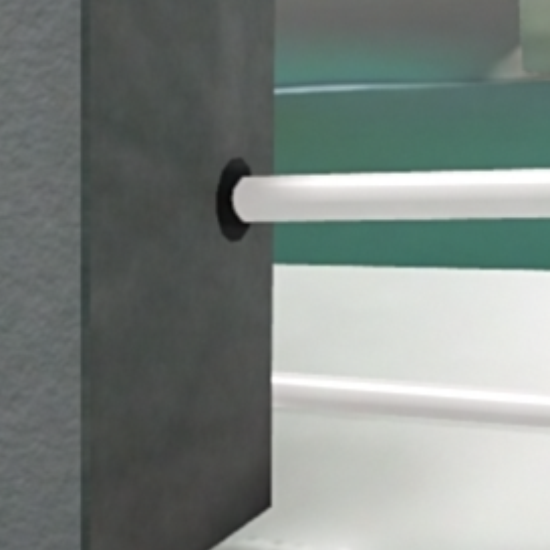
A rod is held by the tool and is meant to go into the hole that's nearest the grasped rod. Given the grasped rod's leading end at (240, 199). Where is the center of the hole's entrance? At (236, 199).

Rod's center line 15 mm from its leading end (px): (374, 196)
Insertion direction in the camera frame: [-0.97, -0.03, 0.26]
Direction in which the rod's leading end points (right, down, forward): [-0.96, 0.03, 0.29]
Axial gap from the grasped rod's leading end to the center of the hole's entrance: 3 mm
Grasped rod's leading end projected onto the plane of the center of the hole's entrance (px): (215, 198)
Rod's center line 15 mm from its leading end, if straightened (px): (376, 204)

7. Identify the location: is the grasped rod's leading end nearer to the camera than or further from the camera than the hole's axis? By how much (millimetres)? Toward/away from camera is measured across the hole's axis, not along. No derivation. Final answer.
5 mm nearer

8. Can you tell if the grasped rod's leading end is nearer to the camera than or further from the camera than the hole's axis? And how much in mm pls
5 mm nearer

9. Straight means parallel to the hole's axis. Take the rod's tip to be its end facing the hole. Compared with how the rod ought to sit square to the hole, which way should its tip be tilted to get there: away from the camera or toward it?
Toward it

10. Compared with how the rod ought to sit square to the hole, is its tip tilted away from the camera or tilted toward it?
Away from the camera

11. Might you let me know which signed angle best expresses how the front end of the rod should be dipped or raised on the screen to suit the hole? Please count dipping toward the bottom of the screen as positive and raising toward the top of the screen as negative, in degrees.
-3°

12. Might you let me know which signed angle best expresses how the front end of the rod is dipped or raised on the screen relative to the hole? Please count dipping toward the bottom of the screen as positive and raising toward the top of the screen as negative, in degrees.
+3°

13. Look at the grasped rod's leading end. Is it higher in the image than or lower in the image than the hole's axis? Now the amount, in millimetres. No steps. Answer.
0 mm
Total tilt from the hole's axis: 4°
